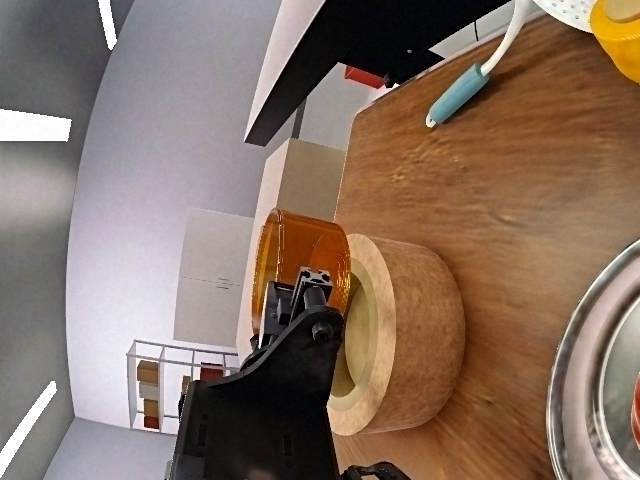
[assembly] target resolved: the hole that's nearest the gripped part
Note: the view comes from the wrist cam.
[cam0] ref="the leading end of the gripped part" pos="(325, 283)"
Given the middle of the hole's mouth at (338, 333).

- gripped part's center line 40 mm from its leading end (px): (263, 275)
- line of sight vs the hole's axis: 66.2°
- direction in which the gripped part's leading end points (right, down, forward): [0.94, 0.16, 0.31]
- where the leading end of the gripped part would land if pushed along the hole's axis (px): (342, 285)

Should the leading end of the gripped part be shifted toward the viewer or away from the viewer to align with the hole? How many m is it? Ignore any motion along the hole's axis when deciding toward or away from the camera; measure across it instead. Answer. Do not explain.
toward, 0.0010 m

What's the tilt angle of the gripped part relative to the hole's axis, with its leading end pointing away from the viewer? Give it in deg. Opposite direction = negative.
-0.3

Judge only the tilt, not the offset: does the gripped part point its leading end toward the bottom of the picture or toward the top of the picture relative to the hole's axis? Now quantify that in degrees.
up, 0.1°
